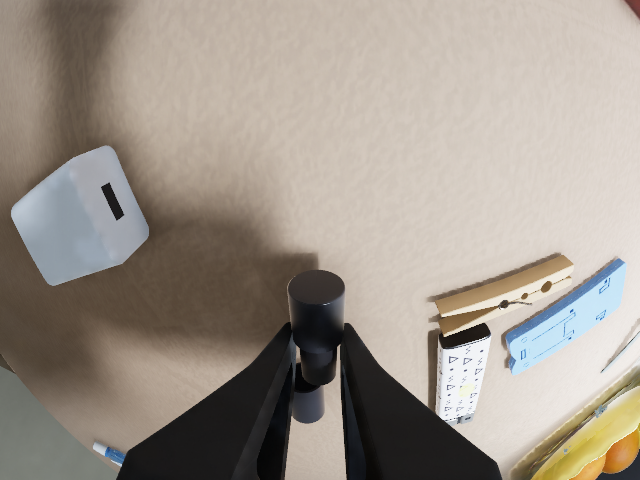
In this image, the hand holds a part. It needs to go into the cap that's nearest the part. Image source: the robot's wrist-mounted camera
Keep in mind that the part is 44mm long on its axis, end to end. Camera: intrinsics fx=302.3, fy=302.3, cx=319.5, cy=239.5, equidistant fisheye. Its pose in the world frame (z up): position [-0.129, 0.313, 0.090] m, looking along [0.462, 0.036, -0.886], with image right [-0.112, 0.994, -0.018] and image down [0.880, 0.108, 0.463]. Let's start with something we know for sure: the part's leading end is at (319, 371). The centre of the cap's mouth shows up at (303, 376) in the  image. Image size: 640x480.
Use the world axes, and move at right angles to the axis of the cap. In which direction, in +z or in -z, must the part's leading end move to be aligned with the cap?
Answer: -z
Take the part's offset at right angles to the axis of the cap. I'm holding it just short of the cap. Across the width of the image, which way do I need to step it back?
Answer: To the left.
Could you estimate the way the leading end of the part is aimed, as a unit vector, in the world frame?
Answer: [0.99, 0.13, -0.02]
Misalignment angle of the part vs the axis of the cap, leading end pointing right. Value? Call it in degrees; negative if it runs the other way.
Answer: 0
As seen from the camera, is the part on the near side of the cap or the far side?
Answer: near
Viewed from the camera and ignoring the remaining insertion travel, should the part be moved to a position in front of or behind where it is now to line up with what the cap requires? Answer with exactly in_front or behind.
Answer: behind
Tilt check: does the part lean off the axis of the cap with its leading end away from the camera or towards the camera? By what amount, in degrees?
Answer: Away, 1°
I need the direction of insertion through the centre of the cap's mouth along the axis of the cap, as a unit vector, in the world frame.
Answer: [0.99, 0.14, 0.00]
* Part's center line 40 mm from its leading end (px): (316, 294)
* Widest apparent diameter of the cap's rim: 36 px
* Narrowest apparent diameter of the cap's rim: 28 px
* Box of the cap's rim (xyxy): [286, 363, 321, 391]
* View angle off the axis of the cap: 37°
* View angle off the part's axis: 36°
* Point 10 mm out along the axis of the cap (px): (302, 362)
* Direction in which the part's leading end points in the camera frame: [0.02, 0.87, 0.48]
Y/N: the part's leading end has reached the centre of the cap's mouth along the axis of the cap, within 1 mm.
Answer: No
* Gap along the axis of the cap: 11.9 mm
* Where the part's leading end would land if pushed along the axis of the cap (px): (319, 388)
